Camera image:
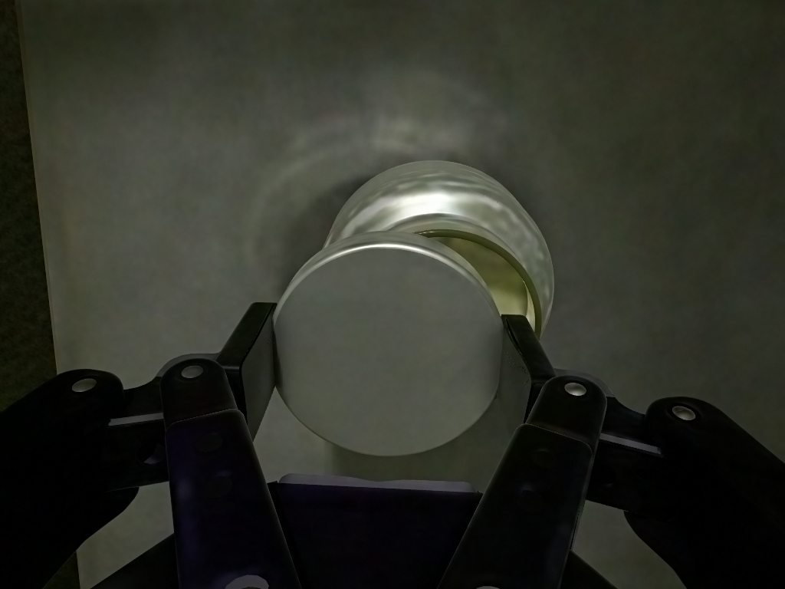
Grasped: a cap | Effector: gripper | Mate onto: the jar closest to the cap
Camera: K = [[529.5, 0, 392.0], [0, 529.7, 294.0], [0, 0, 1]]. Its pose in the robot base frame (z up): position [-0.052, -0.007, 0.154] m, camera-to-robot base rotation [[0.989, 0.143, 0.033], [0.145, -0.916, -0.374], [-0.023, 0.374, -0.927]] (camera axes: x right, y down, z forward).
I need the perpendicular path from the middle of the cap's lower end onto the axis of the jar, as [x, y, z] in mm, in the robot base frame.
[14.1, 4.4, 0.0]
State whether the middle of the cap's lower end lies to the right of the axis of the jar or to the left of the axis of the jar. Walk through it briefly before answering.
Leading end at [387, 338], jar at [438, 330]
Gap along the axis ≈ 0.9 mm
Pushed straight on, it lands at [388, 336]
Its miss has a component of 50.7 px left
Scale that way ≈ 3.46 px/mm
Offset = 50.7 / 3.46 = 14.7 mm
Answer: left
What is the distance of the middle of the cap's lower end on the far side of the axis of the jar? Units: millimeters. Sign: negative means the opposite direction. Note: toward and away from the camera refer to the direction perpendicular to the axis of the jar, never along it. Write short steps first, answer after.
Leading end at [387, 338], jar at [438, 330]
Gap along the axis ≈ 0.9 mm
Pushed straight on, it lands at [388, 336]
Its miss has a component of 5.3 px to the far side
Scale that way ≈ 3.11 px/mm
Offset = 5.3 / 3.11 = 1.7 mm
Answer: +1.7
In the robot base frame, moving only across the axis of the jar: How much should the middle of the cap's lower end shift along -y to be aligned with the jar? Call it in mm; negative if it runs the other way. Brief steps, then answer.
Move right ≈ 14.6 mm, along [0.98, 0.19, 0.00]
Move to the far side ≈ -1.7 mm, along [0.19, -0.98, 0.00]
y: 14.6 × 0.19 + -1.7 × -0.98 = 4.4 mm
Answer: -4.4
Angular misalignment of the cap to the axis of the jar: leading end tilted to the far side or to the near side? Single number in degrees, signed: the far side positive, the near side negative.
+1
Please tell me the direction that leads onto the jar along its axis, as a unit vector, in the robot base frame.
[0.00, 0.00, -1.00]
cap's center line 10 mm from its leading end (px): [386, 354]
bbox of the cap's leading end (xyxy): [277, 230, 498, 431]
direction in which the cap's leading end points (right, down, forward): [0.02, -0.36, 0.93]
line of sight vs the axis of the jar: 26°
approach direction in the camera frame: [0.02, -0.37, 0.93]
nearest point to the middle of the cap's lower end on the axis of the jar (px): [438, 331]
